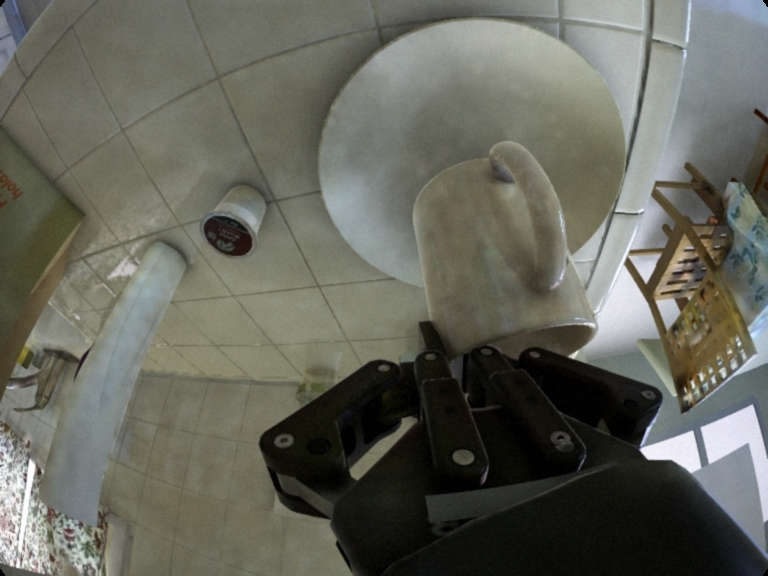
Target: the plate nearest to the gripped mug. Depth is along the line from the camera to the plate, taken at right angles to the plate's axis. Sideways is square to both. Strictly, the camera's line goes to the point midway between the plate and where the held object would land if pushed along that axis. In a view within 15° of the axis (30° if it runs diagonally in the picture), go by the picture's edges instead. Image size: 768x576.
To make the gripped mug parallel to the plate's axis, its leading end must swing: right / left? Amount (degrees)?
right, 3 degrees
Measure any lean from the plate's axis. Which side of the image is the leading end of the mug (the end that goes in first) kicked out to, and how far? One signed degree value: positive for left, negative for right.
3°
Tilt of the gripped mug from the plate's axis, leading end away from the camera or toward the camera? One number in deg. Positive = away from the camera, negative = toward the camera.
-12
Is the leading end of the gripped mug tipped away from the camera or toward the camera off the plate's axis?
toward
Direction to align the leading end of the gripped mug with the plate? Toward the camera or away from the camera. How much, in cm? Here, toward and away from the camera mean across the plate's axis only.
toward, 0.3 cm
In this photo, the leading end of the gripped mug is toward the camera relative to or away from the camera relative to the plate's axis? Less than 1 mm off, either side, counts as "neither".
away
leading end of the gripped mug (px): (475, 206)
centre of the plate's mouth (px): (482, 187)
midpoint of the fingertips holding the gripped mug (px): (437, 338)
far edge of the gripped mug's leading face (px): (485, 241)
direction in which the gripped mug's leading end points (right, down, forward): [-0.08, -0.86, 0.50]
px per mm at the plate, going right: 1.5
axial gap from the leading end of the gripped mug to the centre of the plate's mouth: 1.4 cm
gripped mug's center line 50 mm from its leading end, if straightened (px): (489, 263)
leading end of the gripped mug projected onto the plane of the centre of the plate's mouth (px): (472, 194)
